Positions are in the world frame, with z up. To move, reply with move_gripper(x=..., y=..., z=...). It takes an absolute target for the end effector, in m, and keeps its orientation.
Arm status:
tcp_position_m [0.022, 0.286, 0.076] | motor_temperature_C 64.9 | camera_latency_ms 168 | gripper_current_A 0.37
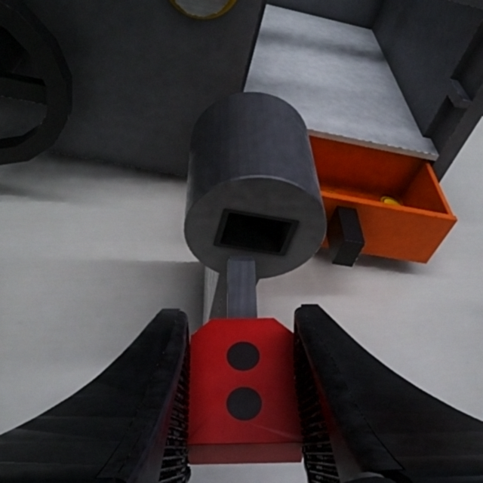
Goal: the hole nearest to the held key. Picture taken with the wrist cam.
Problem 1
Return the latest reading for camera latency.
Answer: 168 ms

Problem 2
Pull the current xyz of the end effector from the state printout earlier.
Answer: [0.022, 0.286, 0.076]

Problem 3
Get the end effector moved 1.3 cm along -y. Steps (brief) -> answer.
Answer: Now at [0.022, 0.286, 0.076]
Move by [0.000, -0.013, 0.000]
x: 0.022 + 0.000 = 0.022
y: 0.286 - 0.013 = 0.273
z: 0.076 + 0.000 = 0.076
Answer: move_gripper(x=0.022, y=0.273, z=0.076)
